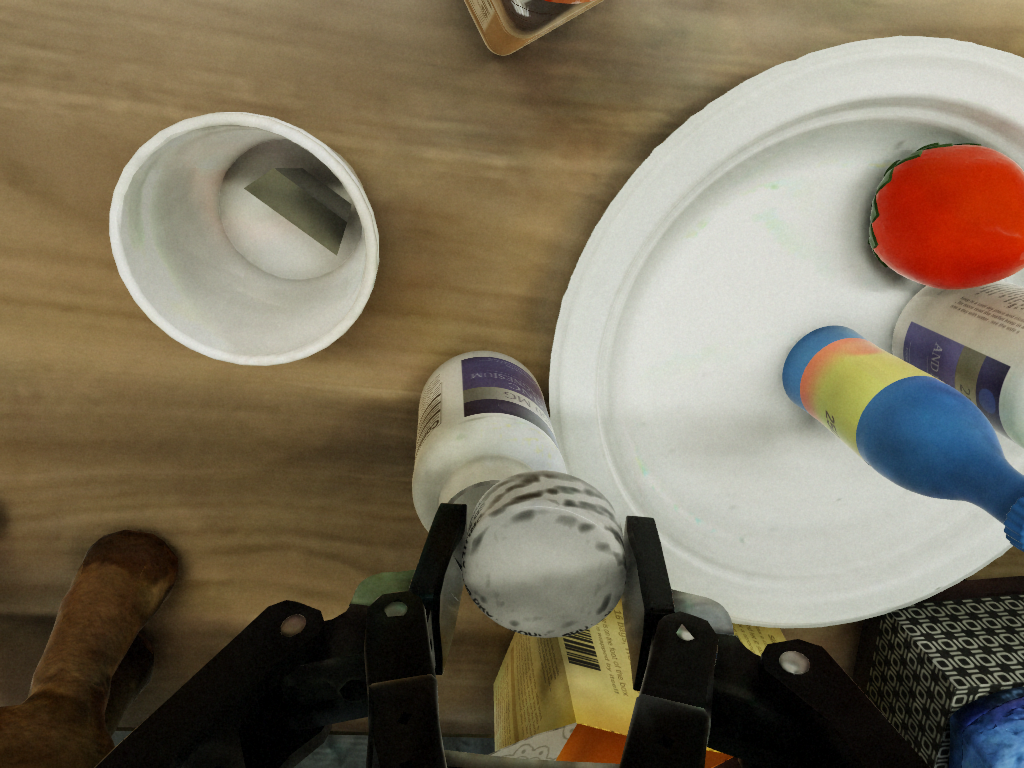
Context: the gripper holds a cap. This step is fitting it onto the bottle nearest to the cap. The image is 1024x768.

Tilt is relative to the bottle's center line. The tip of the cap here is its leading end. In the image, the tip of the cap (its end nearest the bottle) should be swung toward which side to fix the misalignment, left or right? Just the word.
left
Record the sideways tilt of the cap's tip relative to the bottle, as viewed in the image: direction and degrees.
Right, 10°
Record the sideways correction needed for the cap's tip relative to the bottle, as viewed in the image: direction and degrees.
Left, 10°
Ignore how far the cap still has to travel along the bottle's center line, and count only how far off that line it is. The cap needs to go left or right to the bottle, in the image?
Left
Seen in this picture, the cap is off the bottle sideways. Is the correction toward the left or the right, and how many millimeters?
Toward the left, 13 mm
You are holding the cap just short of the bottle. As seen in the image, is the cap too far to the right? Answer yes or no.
Yes
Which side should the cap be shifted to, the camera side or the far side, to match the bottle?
The far side, 1 mm.
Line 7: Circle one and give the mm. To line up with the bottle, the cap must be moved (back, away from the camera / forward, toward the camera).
Back, away from the camera, 1 mm
